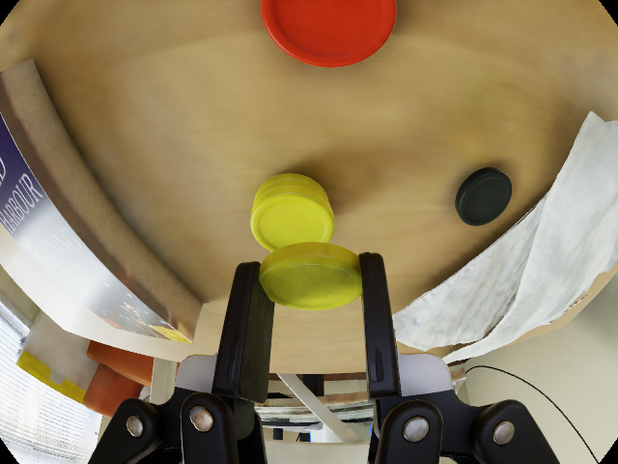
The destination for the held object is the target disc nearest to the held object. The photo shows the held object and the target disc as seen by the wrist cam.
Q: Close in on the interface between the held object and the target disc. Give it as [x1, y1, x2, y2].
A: [240, 150, 440, 350]
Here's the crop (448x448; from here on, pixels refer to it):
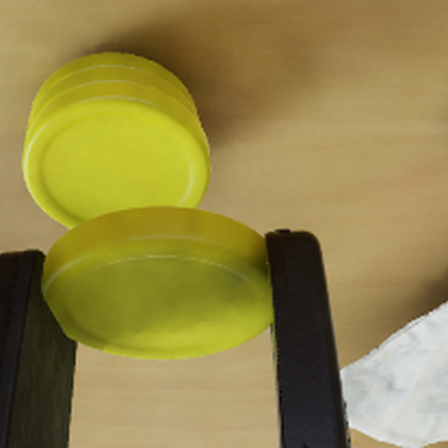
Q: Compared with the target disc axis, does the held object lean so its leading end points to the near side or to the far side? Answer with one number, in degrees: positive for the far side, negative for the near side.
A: -7
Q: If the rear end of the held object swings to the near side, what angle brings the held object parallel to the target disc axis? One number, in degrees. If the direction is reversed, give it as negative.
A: 7
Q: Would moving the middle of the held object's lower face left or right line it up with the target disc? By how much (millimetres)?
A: 7 mm left
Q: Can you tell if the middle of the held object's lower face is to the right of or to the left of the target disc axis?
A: Right
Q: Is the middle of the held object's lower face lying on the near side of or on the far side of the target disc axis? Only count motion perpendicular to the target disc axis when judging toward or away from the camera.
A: Near side
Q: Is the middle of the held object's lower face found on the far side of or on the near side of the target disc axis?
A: Near side
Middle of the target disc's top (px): (115, 178)
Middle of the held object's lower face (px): (161, 276)
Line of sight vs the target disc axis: 42°
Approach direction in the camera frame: [0.00, -0.67, 0.74]
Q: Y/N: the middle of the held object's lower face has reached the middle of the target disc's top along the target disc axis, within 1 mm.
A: No
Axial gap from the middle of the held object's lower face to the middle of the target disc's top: 23 mm
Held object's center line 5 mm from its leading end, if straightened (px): (162, 306)
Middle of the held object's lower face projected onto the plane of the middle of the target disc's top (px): (160, 165)
